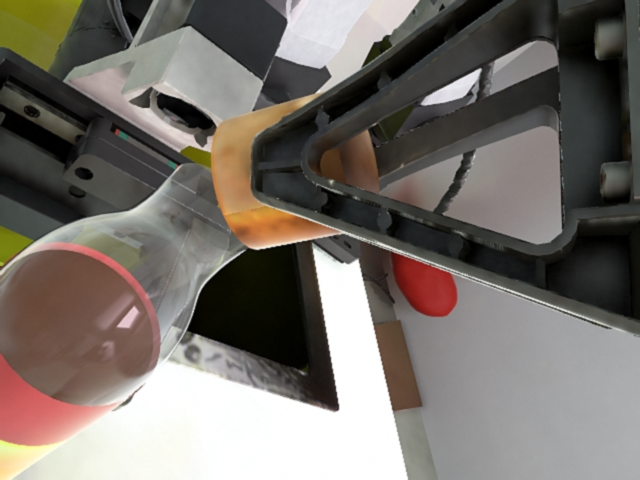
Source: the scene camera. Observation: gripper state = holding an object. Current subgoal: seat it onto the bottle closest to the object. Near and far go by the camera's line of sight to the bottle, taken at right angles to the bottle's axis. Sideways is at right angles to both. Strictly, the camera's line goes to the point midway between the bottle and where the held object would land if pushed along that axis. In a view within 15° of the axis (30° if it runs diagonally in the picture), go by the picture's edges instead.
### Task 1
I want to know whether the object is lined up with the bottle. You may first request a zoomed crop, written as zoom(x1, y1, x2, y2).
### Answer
zoom(130, 0, 410, 280)
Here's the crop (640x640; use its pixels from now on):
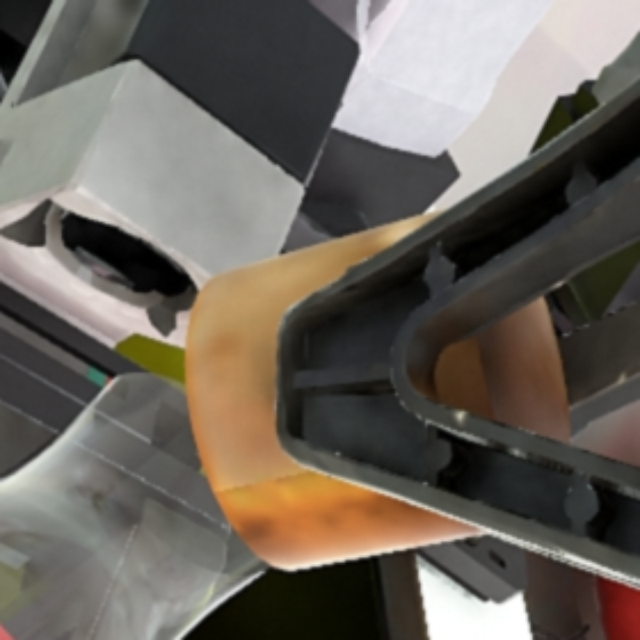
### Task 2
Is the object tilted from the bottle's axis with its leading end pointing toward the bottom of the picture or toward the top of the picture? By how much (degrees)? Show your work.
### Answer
Leading end at (268, 420)
20 mm back along its center line: (443, 380)
If it were straight, that would be at (401, 306)
The difference has a component of 83.7 px toward the bottom of the picture
At about 10.16 px/mm, that's 83.7 / 10.16 = 8.2 mm
Its tail end leans asin(8.2 / 20) = 24° that way, so its leading end points toward the top of the picture
Final answer: 24 degrees up
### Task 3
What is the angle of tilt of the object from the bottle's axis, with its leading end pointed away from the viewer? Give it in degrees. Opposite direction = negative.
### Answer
-1
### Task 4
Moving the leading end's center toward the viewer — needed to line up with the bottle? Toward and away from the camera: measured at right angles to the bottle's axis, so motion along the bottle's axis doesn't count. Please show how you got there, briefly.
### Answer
Leading end at (268, 420), bottle at (195, 471)
Gap along the axis ≈ 9.9 mm
Pushed straight on, it lands at (209, 472)
Its miss has a component of 10.2 px away from the viewer
Scale that way ≈ 5.19 px/mm
Offset = 10.2 / 5.19 = 2.0 mm
Final answer: Yes
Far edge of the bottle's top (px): (244, 430)
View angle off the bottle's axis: 56 degrees
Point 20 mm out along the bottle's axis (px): (320, 363)
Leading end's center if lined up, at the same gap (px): (255, 419)
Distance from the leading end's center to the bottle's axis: 2.2 mm
